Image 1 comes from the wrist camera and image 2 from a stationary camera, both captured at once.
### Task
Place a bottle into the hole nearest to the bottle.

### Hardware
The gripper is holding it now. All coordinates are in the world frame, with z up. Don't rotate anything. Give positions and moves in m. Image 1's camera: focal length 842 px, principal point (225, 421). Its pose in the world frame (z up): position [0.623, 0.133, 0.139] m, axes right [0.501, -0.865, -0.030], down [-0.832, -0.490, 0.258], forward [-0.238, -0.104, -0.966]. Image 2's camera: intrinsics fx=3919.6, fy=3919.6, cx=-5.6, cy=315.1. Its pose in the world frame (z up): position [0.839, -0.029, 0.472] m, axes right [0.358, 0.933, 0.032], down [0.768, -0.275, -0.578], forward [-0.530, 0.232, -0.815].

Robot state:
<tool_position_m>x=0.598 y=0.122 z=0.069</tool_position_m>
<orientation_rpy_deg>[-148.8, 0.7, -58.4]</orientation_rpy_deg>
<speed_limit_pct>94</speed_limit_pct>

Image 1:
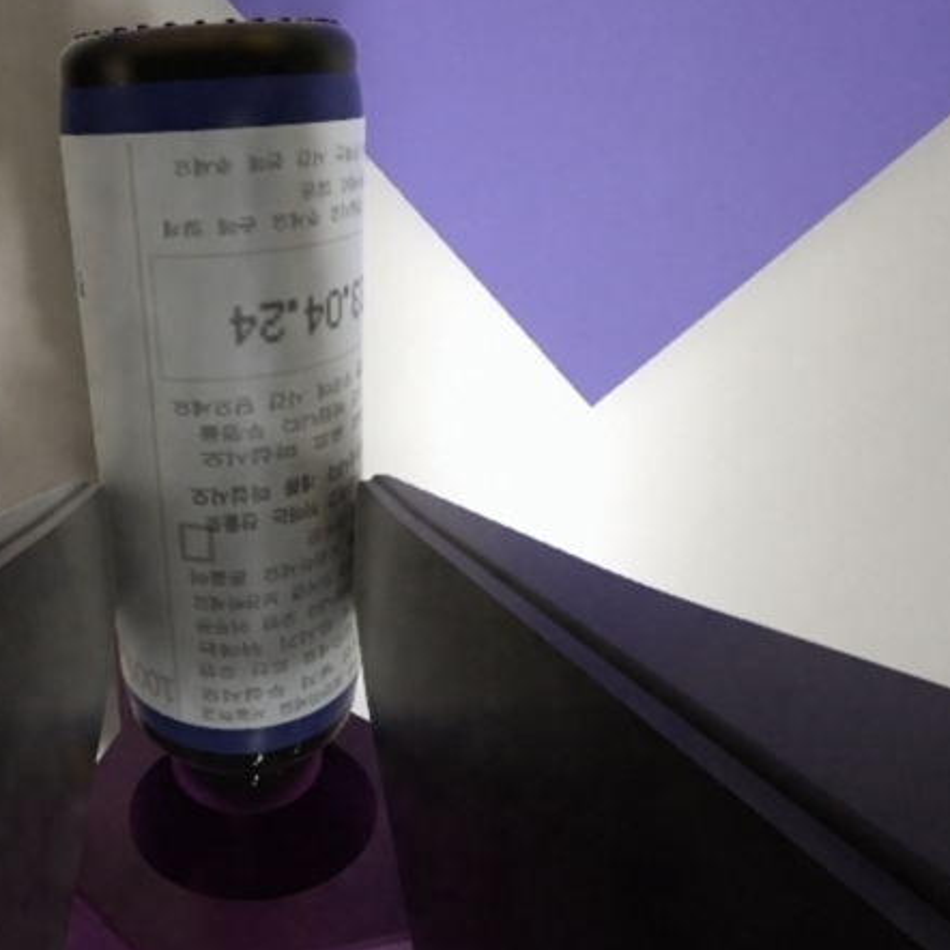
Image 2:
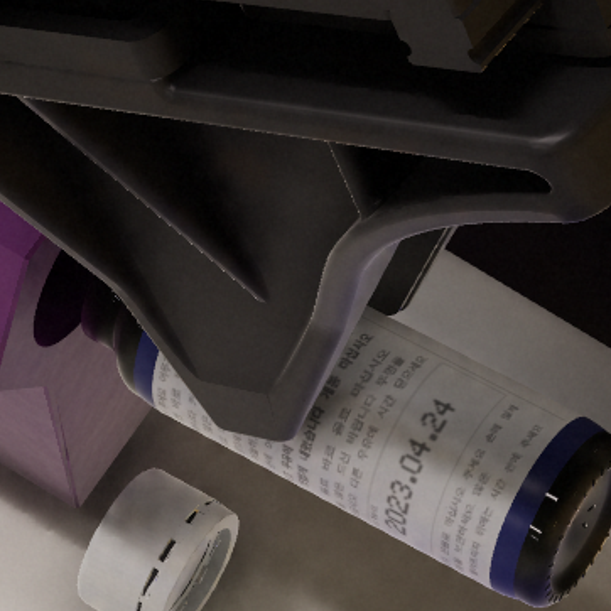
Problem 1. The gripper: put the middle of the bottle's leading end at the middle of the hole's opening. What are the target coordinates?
x=0.595 y=0.119 z=0.071

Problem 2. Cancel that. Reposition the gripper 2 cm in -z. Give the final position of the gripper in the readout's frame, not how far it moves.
x=0.598 y=0.122 z=0.049
